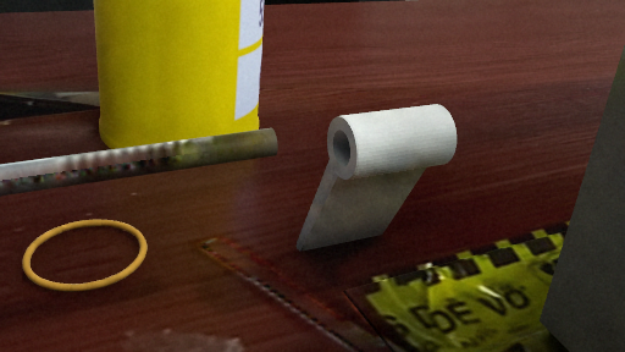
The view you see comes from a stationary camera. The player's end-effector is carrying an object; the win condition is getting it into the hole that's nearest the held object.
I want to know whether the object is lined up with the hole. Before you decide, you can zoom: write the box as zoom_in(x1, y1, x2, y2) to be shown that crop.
zoom_in(140, 20, 390, 270)
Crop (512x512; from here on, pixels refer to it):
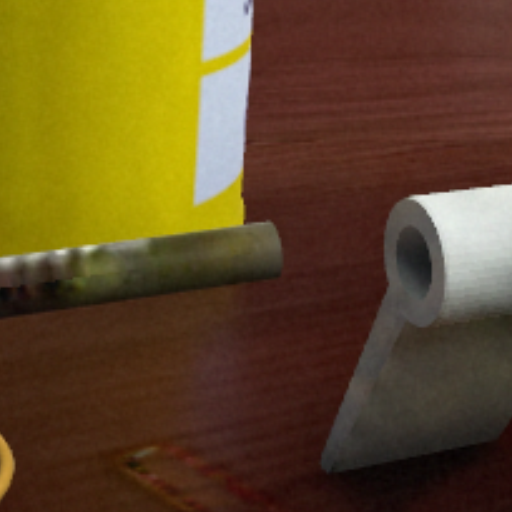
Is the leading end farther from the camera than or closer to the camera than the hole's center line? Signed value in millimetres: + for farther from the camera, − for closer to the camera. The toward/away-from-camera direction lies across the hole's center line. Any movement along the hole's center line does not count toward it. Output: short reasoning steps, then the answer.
Leading end at (273, 250), hole at (413, 263)
Gap along the axis ≈ 15.8 mm
Pushed straight in, it lands at (383, 235)
Its miss has a component of 25.7 px farther from the camera
Scale that way ≈ 3.45 px/mm
Offset = 25.7 / 3.45 = 7.4 mm
Final answer: 7.4
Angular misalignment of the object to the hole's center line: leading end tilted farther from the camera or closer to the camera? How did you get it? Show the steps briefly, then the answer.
If it were straight, the object would be seen about 68° from end-on
It's seen about 73° from end-on
Its tail end leans 73 - 68 = 5° farther from the camera, so its leading end points closer to the camera
Final answer: Closer
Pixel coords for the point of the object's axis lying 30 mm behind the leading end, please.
(37, 284)
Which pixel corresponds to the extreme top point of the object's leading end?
(269, 221)
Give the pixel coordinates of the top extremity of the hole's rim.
(408, 225)
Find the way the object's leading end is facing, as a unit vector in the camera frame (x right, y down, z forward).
[0.93, -0.15, 0.34]
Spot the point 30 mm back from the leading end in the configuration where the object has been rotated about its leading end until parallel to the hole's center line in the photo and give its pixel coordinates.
(40, 280)
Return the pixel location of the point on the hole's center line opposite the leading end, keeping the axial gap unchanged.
(300, 279)
